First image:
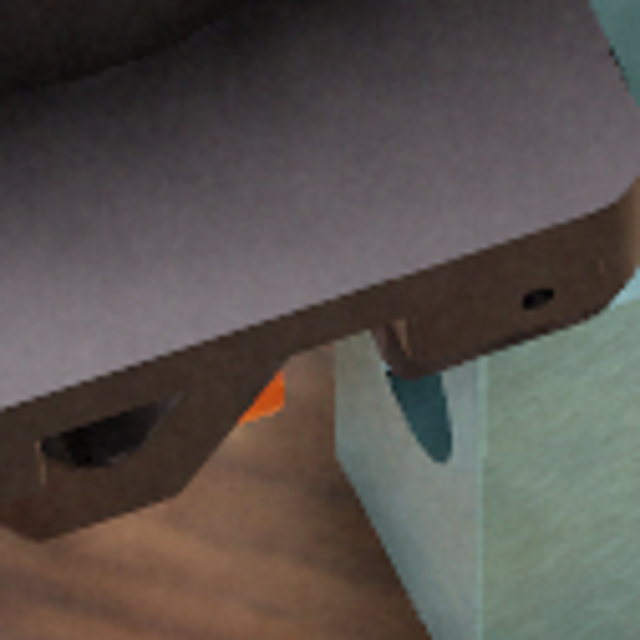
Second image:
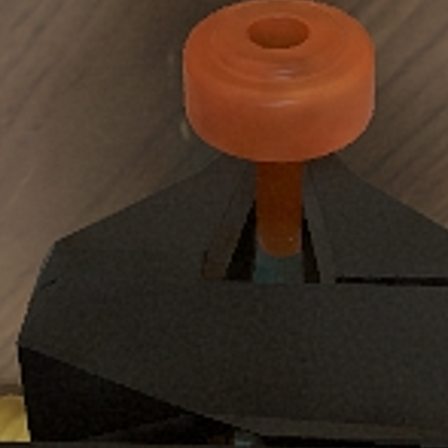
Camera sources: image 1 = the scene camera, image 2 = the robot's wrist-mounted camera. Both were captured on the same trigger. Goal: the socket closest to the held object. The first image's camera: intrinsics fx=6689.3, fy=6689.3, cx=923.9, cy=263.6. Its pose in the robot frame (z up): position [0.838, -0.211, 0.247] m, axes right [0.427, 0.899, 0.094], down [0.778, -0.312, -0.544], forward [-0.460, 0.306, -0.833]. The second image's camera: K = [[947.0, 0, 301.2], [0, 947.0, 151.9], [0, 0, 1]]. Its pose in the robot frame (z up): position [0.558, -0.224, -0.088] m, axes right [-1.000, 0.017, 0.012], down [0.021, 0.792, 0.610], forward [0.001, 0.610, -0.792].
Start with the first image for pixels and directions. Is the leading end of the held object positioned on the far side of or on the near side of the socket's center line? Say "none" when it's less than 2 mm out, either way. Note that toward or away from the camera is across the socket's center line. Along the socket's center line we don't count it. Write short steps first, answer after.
The first image: leading end at [265, 355], socket at [407, 359]
The second image: leading end at [281, 240], socket at [242, 295]
Let g be the gap along the axis, d the offset away from the first image's camera, and s the offset downward in the first image
s ≈ -4.2 mm
In the first image it looks 11.1 mm out along the axis: 0.97 g + 0.23 d = 11.1
In the second image it looks 8.9 mm across the axis (right is positive): 0.58 d - 0.82 s = 8.9
Solving: g = 9.2 mm, d = 9.4 mm
Answer: Far side
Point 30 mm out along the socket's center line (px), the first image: [68, 476]
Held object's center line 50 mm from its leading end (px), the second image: [278, 31]
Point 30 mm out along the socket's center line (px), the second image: [233, 182]
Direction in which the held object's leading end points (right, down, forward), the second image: [0.00, 0.78, 0.63]
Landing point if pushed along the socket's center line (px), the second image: [283, 273]
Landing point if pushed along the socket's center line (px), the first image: [367, 320]
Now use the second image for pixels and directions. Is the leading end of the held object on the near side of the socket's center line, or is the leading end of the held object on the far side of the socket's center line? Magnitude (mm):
Far side, 5.6 mm
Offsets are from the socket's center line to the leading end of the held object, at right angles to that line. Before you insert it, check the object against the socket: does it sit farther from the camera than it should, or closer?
Farther
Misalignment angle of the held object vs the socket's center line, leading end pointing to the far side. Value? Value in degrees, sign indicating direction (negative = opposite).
2
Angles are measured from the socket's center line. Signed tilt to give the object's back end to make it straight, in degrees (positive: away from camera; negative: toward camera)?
+2°
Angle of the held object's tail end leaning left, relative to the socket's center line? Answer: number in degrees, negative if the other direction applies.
-1
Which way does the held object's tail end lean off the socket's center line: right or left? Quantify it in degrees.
Right, 1°
